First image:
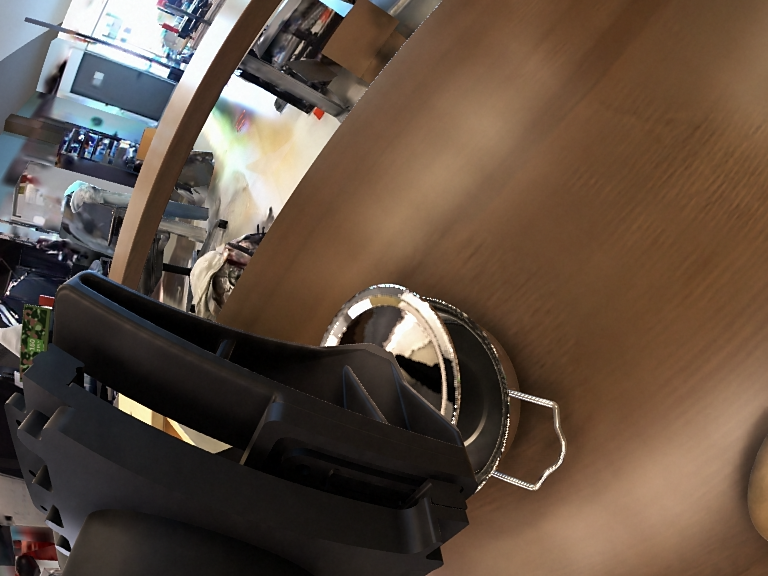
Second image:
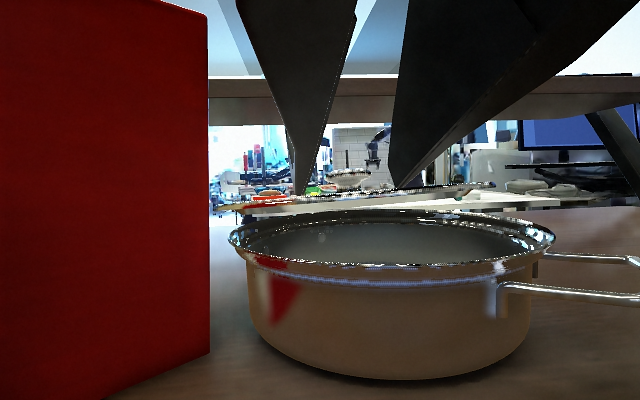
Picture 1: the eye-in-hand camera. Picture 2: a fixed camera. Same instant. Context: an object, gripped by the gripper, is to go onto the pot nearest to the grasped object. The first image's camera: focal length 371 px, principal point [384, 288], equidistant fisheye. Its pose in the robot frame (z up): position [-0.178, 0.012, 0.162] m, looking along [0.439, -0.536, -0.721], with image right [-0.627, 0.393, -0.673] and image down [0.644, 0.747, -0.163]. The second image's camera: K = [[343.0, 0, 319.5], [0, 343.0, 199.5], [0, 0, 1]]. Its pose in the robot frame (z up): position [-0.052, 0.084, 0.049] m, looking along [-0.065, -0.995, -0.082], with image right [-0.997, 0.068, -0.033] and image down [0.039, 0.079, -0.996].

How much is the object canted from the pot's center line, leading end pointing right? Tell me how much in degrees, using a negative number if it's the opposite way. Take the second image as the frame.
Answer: 3.5
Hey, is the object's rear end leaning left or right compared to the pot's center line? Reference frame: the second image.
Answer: Left
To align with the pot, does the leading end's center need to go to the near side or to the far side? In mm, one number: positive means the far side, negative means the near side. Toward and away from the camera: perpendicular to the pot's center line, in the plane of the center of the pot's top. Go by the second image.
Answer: -11.6
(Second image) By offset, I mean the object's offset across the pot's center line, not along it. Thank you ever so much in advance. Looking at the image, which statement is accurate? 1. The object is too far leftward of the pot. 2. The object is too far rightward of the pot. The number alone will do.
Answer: 1
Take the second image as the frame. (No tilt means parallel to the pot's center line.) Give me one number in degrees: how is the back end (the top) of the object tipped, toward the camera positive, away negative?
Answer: -4.3°
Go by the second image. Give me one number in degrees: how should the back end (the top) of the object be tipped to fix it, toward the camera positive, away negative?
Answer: +4.3°
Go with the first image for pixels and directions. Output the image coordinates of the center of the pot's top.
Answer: [406, 406]
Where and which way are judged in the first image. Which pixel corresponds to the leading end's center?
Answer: [375, 390]
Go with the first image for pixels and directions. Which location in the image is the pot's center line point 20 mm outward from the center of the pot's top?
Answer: [375, 409]
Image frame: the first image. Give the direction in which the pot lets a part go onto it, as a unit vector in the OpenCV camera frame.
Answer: [0.67, 0.16, 0.72]
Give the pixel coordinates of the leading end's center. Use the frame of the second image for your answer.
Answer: [349, 204]
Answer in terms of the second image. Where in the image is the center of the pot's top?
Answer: [378, 225]
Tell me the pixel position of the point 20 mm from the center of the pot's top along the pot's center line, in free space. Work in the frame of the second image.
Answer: [377, 166]
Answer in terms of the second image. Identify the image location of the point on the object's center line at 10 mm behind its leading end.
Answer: [347, 178]
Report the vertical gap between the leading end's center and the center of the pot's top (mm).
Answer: 6.2 mm
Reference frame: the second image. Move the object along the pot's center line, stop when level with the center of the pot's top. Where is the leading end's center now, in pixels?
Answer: [350, 220]
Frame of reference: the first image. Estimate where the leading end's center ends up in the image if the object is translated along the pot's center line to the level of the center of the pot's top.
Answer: [384, 389]
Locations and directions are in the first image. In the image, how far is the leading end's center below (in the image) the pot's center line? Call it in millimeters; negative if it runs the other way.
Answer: -8.7
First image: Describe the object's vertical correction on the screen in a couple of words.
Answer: Move it down
